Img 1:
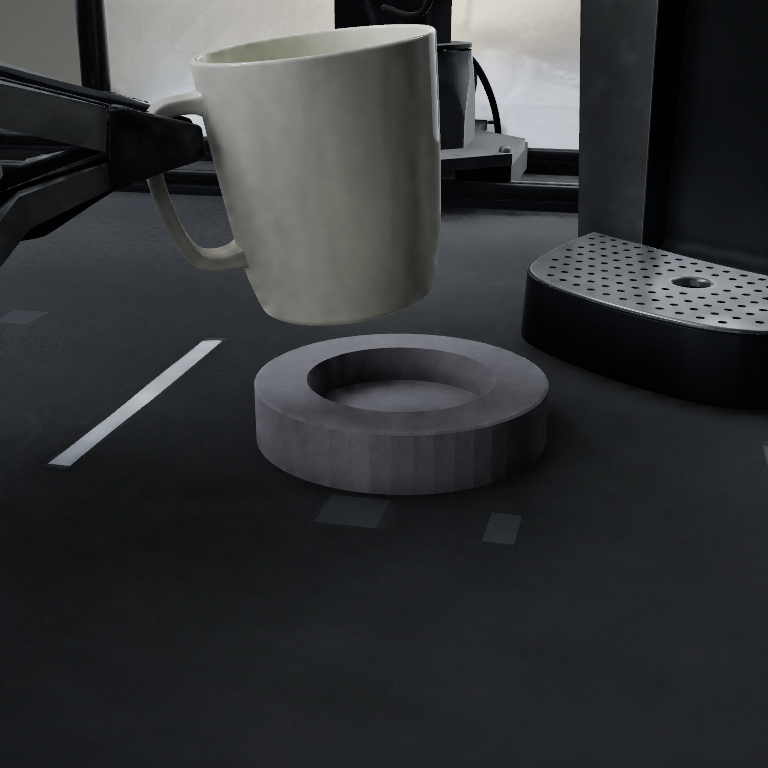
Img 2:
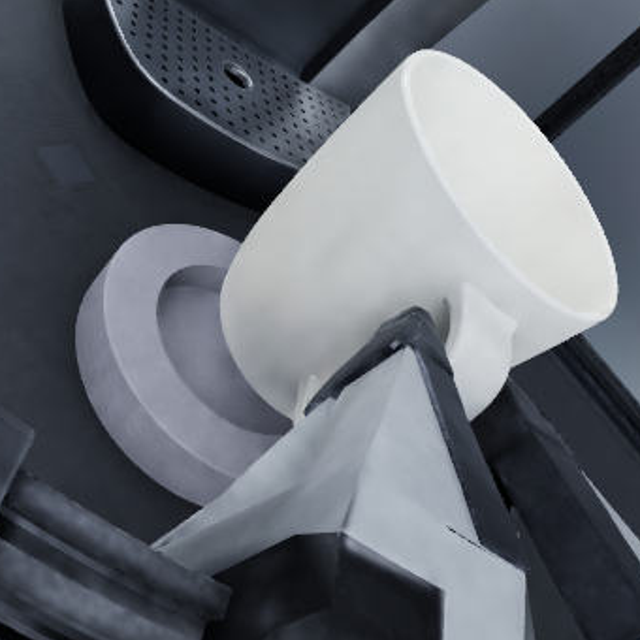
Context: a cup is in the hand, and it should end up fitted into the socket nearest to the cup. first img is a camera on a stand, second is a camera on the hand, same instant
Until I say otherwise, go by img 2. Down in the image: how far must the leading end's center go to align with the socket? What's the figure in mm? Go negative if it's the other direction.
-11.0
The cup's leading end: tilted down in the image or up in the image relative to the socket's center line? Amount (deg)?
4 deg up
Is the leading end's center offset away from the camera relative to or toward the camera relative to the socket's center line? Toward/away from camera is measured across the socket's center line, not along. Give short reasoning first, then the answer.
Img 2: leading end at x=300, y=339, socket at x=242, y=346
Img 1: leading end at x=347, y=297, socket at x=401, y=377
Let g be the gap along the axis, d the offset away from img 2's camera, and s the offset downward in img 2
s ≈ 11.0 mm
In img 2 it looks 14.2 mm out along the axis: 0.78 g + 0.63 d - 0.02 s = 14.2
In img 1 it looks -19.0 mm across the axis (right is positive): 1.0 d - 0.08 s = -19.0
Solving: g = 33.1 mm, d = -18.1 mm
Answer: Toward
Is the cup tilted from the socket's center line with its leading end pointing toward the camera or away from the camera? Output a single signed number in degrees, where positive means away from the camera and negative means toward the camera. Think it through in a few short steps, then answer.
If it were straight, the cup would be seen about 55° from end-on
It's seen about 49° from end-on
Its tail end leans 55 - 49 = 6° toward the camera, so its leading end points away from the camera
Answer: +6
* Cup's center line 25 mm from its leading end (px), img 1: x=338, y=229
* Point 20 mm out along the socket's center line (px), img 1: x=401, y=325
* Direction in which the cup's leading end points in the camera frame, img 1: [0.12, 0.91, 0.39]
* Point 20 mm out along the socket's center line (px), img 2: x=276, y=314
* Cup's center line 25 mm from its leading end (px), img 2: x=353, y=300
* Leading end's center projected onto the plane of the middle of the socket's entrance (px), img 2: x=239, y=393
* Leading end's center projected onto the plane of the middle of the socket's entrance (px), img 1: x=348, y=385
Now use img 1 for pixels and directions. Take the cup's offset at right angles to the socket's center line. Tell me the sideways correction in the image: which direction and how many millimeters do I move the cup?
Right, 19.2 mm
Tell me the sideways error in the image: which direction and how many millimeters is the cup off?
Left, 19.2 mm
